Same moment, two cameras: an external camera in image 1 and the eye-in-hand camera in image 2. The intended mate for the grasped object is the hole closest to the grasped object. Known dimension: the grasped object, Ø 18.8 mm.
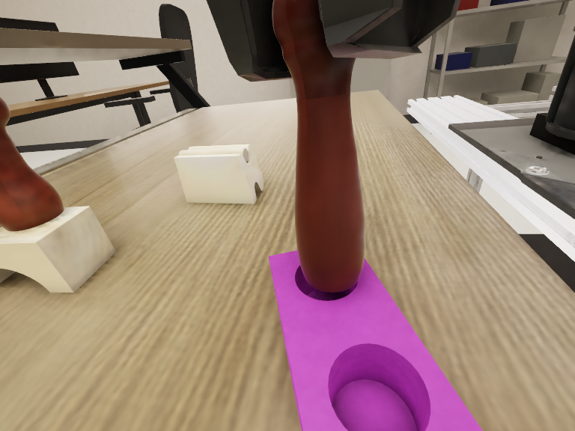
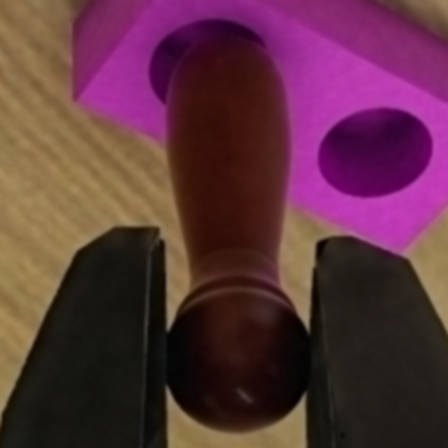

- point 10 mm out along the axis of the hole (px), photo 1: (324, 250)
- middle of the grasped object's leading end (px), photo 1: (331, 274)
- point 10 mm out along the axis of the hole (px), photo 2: (215, 109)
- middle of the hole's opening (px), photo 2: (210, 70)
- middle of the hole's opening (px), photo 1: (326, 275)
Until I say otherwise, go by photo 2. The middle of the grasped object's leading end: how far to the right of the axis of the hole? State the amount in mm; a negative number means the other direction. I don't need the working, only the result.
2.2
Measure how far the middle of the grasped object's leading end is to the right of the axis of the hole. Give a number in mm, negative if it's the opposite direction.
2.2
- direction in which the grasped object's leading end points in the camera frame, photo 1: [0.11, 0.89, 0.44]
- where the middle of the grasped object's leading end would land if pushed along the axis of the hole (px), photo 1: (331, 279)
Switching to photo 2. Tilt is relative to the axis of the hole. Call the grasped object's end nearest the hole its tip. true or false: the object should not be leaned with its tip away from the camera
true
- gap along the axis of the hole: 2.0 mm
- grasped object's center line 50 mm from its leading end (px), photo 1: (322, 91)
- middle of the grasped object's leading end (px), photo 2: (226, 77)
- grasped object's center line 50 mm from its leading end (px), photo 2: (234, 287)
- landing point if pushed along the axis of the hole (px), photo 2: (225, 70)
